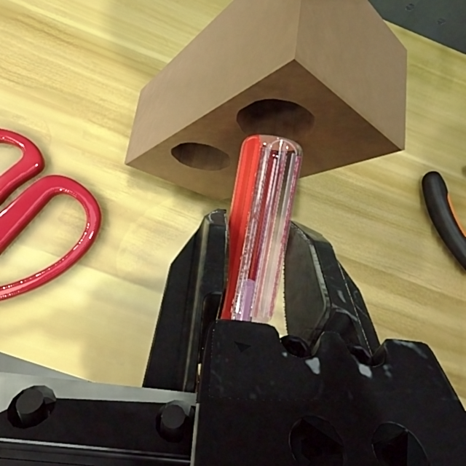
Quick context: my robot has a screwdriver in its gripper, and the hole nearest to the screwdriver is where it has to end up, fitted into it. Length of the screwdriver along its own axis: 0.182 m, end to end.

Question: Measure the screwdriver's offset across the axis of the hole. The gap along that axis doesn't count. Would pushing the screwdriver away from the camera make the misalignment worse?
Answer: Yes

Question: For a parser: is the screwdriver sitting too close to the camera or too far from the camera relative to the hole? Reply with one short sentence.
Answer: It is too far from the camera.

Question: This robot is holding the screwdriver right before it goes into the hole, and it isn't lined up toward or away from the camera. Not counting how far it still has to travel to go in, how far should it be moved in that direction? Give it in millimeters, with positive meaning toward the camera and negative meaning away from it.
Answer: +8.0 mm

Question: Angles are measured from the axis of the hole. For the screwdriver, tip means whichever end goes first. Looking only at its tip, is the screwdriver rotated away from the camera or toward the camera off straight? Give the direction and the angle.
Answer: Toward the camera, 14°

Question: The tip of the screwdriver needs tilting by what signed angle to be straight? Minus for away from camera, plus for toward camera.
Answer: -14°

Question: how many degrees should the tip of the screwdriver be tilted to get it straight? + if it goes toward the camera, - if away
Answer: -14°

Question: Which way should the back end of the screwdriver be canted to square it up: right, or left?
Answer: It should be canted right.
